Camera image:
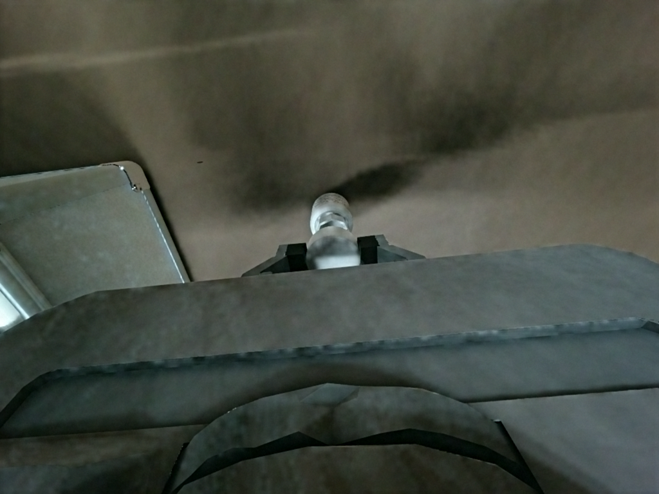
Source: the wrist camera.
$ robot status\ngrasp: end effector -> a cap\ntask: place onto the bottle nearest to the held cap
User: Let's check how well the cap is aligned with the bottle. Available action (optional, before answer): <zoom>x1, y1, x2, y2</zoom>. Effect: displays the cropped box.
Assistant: <zoom>290, 190, 410, 310</zoom>
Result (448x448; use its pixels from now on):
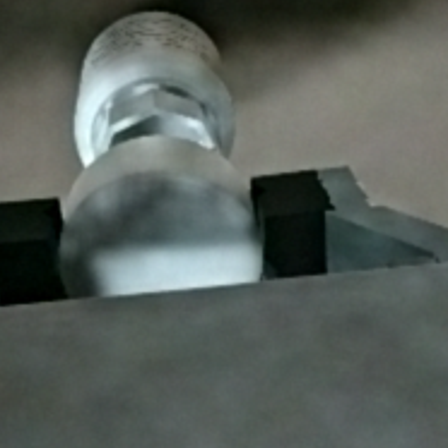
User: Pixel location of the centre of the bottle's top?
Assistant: (156, 168)
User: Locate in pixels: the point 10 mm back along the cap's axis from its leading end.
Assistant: (160, 252)
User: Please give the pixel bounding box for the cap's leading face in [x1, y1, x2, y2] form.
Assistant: [65, 134, 253, 302]
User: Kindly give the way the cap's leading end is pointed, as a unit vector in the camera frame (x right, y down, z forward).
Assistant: [0.00, -0.44, 0.90]
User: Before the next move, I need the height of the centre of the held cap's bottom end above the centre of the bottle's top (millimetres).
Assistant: 29.8 mm
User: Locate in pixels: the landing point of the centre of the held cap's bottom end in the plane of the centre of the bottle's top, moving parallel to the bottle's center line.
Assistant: (156, 148)
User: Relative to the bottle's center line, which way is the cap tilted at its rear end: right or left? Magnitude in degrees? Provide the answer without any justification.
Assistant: Left, 1°
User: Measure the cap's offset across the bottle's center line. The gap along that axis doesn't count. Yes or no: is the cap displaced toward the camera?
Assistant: Yes
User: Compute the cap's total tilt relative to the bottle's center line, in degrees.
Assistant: 1°
